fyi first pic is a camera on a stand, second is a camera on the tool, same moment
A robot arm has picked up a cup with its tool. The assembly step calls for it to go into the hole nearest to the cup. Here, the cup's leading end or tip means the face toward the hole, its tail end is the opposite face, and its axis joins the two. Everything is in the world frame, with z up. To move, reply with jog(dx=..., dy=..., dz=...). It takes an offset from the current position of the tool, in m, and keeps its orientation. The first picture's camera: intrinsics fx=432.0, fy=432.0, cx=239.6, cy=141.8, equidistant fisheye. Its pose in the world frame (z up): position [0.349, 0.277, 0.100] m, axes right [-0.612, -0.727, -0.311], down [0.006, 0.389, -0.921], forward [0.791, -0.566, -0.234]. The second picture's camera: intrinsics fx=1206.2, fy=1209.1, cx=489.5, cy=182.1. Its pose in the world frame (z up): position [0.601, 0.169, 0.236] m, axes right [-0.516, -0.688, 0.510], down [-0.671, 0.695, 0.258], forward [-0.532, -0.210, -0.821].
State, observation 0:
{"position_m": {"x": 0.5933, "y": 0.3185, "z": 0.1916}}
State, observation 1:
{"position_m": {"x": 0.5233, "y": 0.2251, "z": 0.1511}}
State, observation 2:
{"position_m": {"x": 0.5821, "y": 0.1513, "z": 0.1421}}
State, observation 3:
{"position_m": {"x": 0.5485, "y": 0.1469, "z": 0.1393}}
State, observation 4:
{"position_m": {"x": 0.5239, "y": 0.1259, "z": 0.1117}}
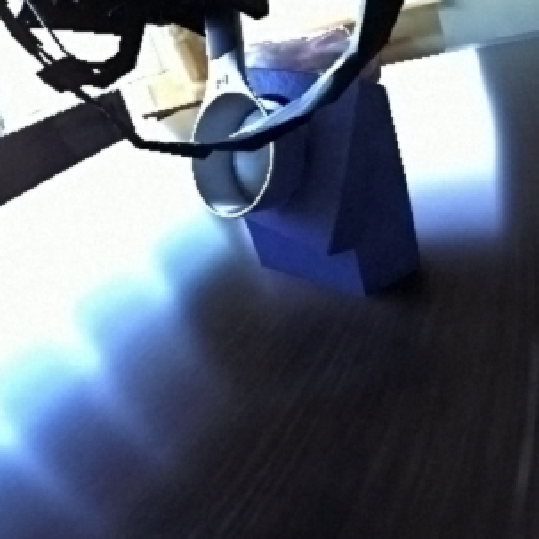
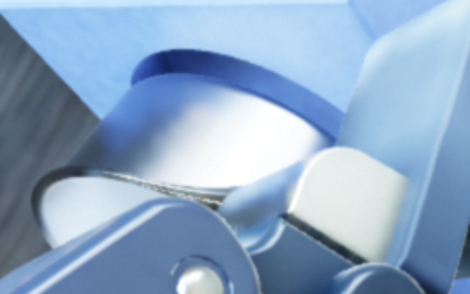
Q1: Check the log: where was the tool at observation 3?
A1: {"x": 0.5485, "y": 0.1469, "z": 0.1393}
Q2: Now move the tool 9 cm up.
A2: jog(dx=0.0000, dy=0.0000, dz=0.0900)
